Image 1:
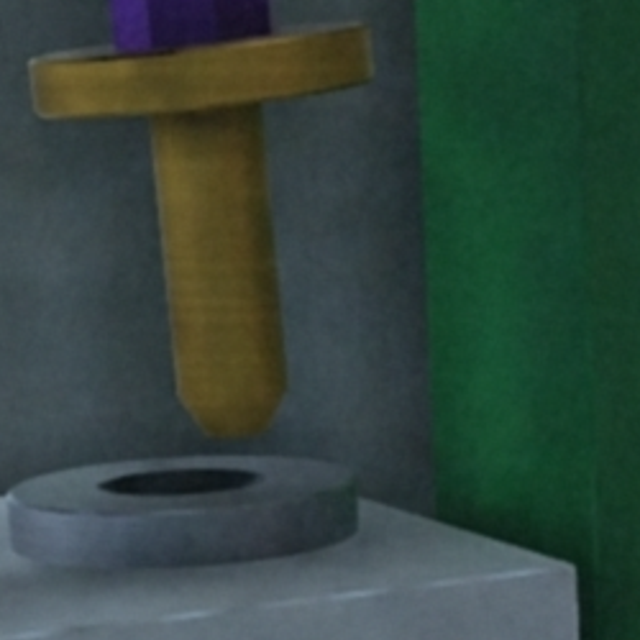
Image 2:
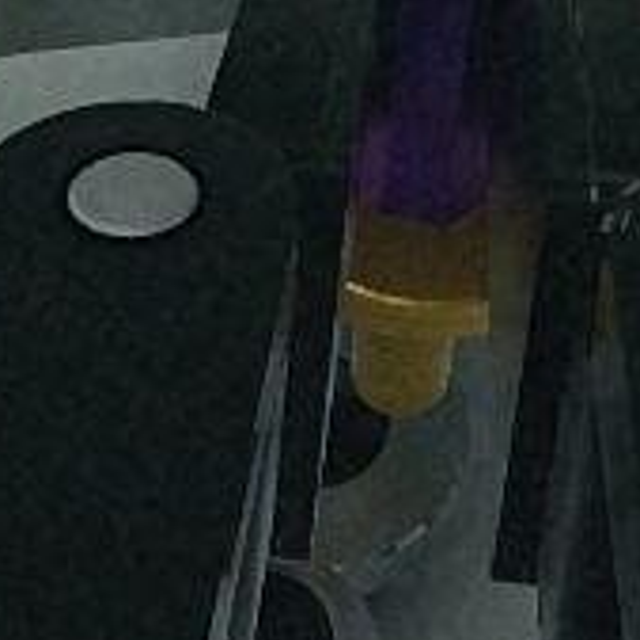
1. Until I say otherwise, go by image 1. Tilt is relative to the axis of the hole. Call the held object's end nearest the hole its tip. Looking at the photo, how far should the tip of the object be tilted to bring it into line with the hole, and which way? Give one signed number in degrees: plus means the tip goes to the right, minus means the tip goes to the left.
-3°

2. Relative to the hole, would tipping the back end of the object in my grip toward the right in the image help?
Yes

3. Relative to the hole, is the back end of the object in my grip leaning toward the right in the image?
No

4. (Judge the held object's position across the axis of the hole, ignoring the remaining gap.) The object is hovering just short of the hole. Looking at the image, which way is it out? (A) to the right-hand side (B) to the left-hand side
A

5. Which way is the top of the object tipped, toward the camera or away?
toward

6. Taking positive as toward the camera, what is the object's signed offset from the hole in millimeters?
+5.0 mm

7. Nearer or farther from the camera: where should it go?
farther
